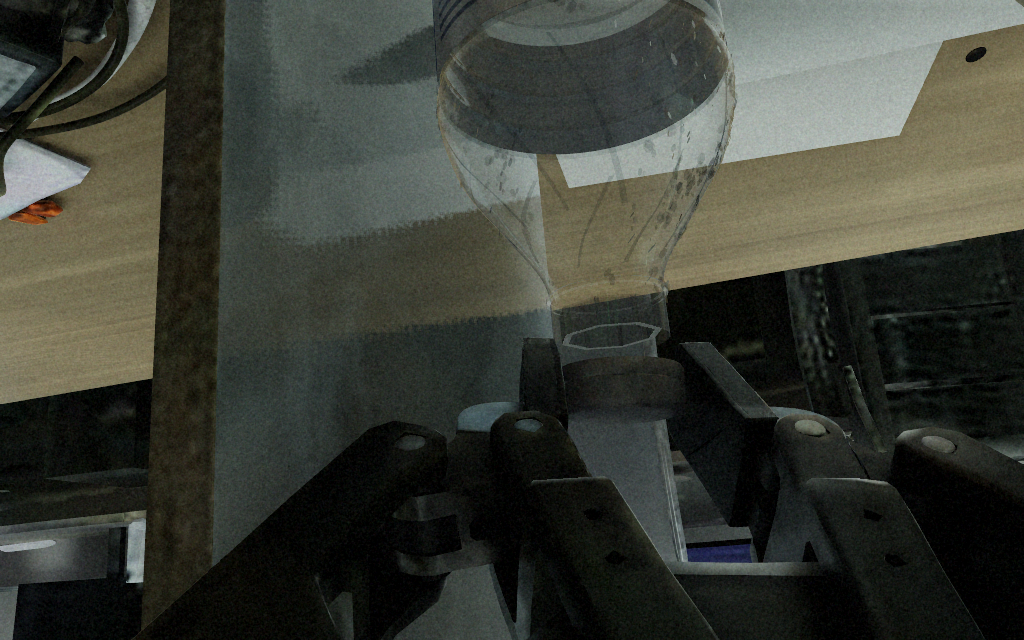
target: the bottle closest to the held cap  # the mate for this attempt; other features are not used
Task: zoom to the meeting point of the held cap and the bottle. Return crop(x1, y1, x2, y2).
crop(480, 280, 660, 460)
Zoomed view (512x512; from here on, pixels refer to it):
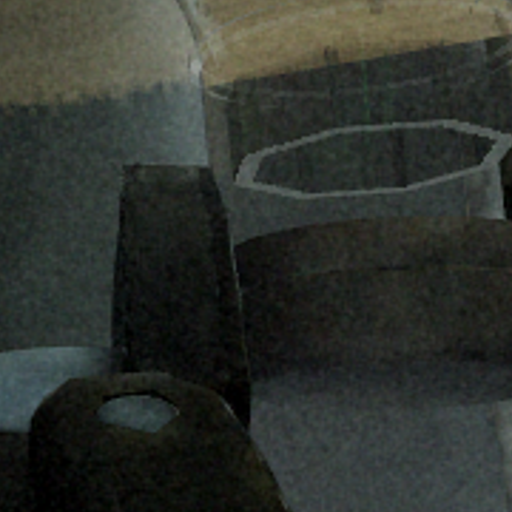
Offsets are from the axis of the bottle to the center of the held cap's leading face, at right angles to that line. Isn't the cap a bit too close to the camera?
No
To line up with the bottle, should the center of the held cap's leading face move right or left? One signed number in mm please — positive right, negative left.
-0.8
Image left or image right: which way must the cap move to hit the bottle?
Image left
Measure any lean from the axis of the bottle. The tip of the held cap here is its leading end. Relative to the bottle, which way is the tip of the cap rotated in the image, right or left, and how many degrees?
Right, 3.8 degrees
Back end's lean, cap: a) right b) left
b
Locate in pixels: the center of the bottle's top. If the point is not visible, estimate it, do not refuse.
(373, 161)
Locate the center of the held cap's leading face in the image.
(395, 256)
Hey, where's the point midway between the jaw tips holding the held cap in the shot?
(377, 284)
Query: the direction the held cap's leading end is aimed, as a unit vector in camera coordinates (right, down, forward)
[-0.02, -0.96, 0.27]
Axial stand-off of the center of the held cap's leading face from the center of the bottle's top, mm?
6.7 mm
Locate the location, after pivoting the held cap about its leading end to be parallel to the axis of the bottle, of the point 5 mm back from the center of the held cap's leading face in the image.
(403, 323)
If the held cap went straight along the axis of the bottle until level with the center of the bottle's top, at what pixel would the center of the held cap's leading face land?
(384, 168)
